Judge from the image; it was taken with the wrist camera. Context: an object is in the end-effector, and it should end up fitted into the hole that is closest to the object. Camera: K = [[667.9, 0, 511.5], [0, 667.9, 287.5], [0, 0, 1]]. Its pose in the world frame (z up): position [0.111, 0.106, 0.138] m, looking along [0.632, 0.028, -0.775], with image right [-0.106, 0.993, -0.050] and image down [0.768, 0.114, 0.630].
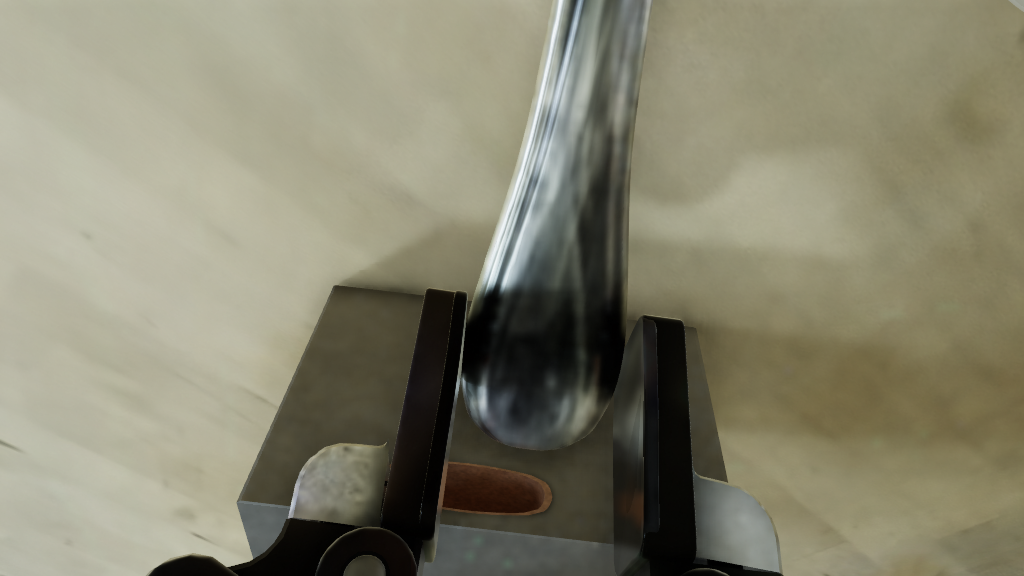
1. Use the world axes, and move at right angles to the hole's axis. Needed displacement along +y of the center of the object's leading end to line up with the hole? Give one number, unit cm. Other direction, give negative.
-1.1
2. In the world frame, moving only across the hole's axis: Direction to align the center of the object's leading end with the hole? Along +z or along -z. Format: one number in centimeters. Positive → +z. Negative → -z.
0.2
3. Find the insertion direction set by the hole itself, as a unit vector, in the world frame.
[1.00, 0.02, 0.00]
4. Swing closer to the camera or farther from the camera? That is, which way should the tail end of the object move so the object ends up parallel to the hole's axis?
Closer
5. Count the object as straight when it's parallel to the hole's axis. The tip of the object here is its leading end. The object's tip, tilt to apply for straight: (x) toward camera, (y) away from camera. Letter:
y
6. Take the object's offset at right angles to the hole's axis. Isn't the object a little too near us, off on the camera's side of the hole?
No
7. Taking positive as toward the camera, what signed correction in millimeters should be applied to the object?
+2 mm
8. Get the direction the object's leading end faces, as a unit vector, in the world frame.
[0.99, -0.01, 0.13]
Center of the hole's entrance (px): (466,487)
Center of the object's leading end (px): (525,444)
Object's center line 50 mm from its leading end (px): (567,212)
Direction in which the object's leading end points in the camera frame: [-0.12, 0.84, 0.53]
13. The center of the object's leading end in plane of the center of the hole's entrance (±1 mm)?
No
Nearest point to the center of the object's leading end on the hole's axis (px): (469,447)
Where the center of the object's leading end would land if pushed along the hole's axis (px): (519,484)
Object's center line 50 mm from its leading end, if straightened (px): (561,232)
